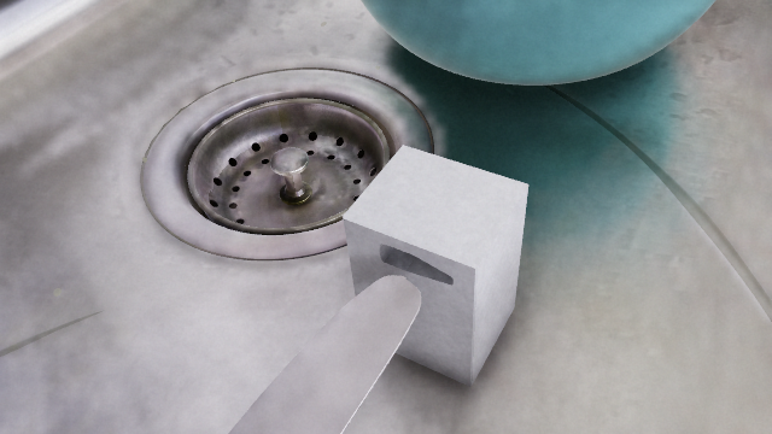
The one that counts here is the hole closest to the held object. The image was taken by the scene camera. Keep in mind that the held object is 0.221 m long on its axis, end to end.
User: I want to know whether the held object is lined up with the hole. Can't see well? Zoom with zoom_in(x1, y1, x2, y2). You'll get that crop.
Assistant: zoom_in(240, 134, 540, 434)
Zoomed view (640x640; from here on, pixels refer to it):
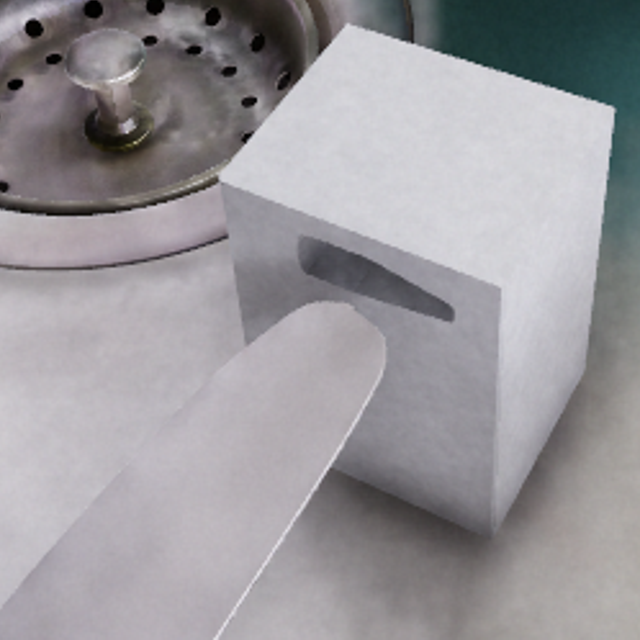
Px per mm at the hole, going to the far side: 5.0
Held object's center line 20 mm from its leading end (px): (252, 449)
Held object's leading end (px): (353, 308)

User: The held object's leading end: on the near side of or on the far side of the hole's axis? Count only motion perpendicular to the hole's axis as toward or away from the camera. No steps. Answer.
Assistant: Near side
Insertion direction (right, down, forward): [0.50, -0.64, 0.59]
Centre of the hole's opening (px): (373, 281)
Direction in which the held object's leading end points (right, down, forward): [0.51, -0.64, 0.58]
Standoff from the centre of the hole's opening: 7.5 mm
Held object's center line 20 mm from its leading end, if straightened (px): (254, 450)
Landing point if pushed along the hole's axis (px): (387, 260)
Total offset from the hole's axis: 4.8 mm
